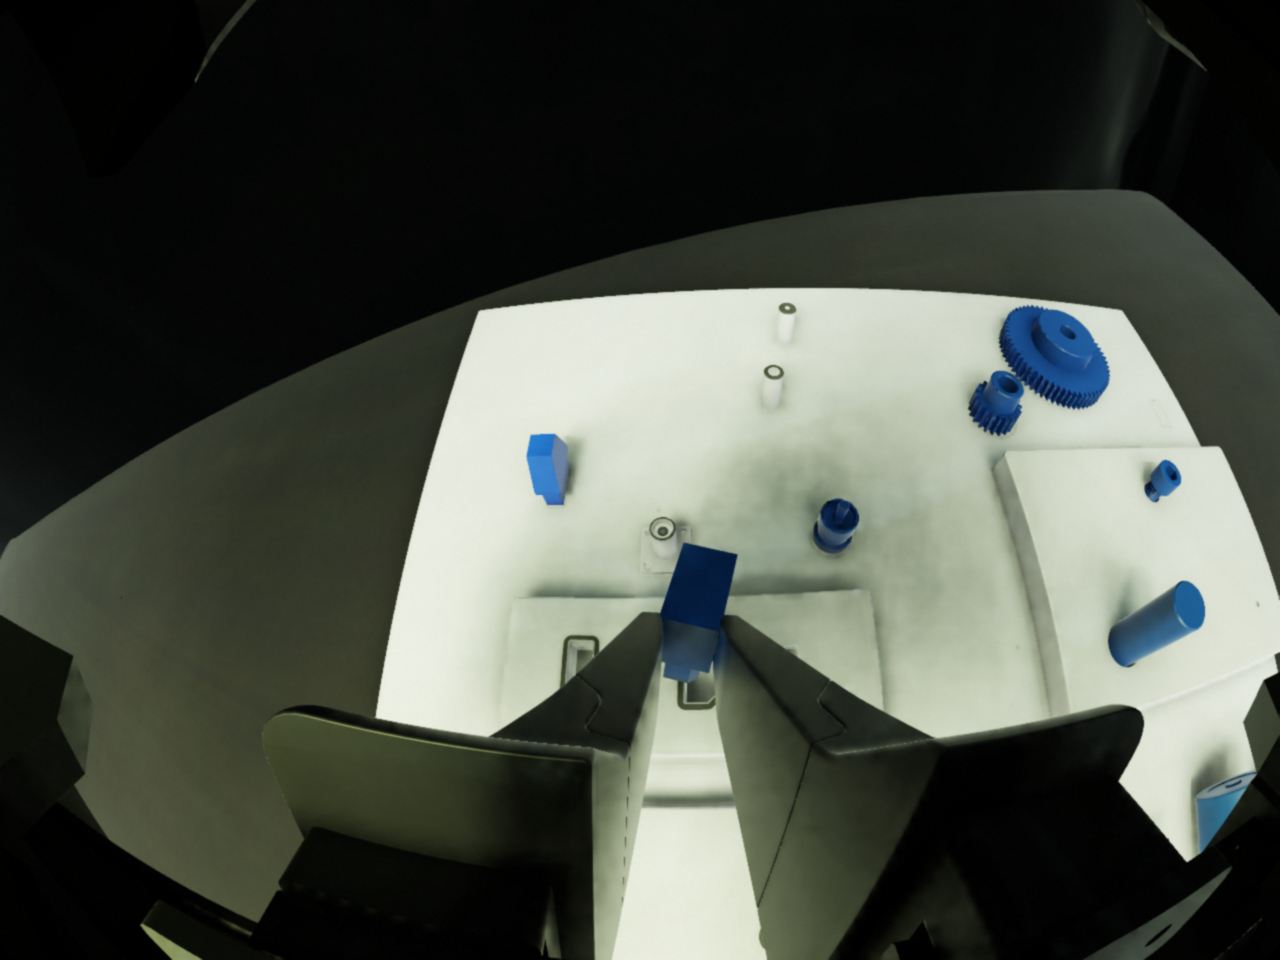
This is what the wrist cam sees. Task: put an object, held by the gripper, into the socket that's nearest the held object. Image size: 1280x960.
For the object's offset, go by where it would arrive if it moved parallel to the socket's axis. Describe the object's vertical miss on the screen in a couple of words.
Too far down
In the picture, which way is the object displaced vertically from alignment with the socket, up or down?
Down
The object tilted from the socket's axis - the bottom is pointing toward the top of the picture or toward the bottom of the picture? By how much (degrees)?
down, 18°
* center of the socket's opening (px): (702, 671)
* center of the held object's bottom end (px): (687, 652)
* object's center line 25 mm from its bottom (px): (700, 587)
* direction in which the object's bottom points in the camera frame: [-0.03, 0.77, 0.64]
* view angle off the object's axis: 33°
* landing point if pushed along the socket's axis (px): (691, 679)
